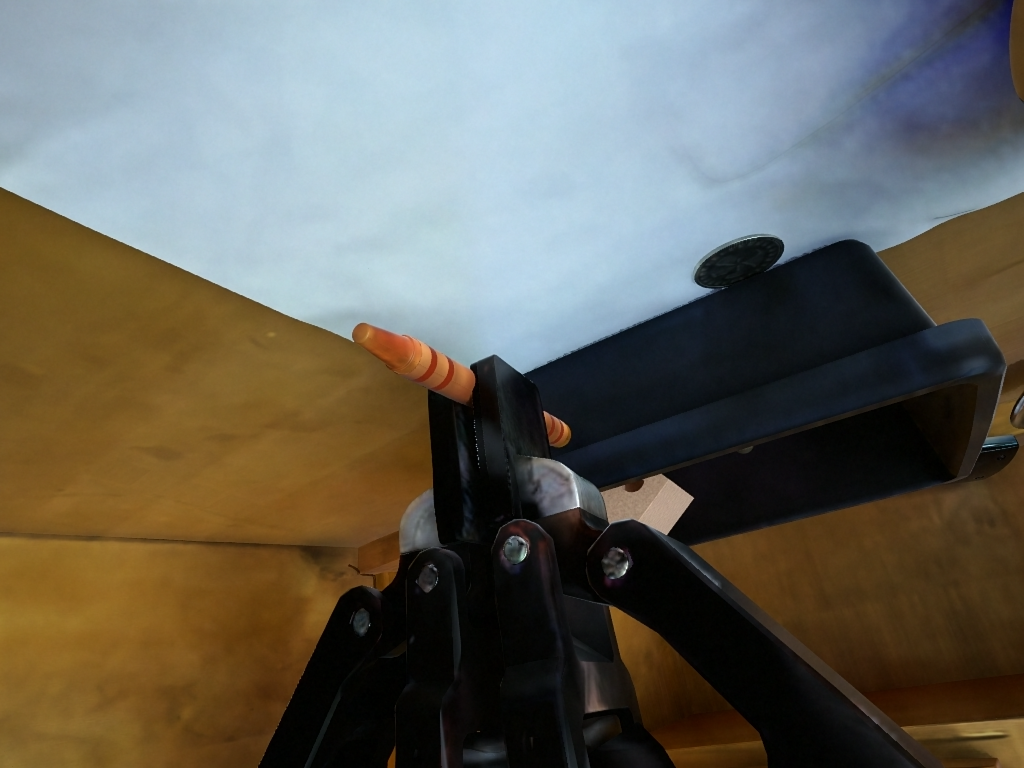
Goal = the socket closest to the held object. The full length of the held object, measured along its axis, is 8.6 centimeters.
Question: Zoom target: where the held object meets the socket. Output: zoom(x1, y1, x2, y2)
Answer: zoom(530, 380, 700, 550)
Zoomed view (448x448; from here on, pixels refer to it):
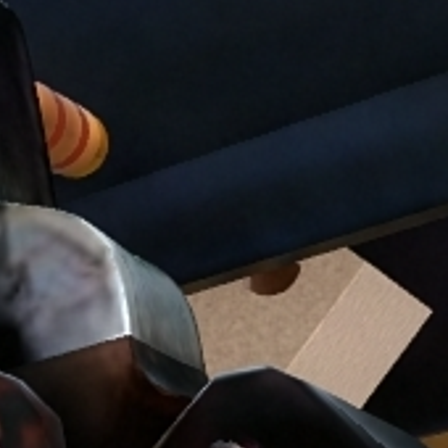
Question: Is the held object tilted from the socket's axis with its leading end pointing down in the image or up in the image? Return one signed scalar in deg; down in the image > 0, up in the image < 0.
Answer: -2
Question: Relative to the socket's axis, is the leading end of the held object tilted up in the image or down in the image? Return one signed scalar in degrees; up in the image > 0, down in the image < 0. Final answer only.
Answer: 2
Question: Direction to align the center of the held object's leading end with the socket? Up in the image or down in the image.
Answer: Up
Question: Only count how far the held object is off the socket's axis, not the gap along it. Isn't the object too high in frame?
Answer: No
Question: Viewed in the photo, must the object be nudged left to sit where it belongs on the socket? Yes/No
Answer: Yes
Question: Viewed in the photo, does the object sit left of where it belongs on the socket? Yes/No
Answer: No
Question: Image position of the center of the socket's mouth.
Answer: (267, 261)
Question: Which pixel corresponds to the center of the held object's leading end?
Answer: (77, 145)
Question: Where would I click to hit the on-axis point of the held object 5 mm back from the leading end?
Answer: (59, 135)
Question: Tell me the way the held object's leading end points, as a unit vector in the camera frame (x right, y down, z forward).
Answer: [0.47, 0.28, 0.83]
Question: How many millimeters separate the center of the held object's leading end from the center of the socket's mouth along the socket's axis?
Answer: 75.2 mm
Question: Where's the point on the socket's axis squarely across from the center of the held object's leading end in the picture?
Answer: (66, 136)
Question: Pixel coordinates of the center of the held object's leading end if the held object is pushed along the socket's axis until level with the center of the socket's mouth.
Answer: (276, 268)
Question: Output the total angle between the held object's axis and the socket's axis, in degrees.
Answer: 2°
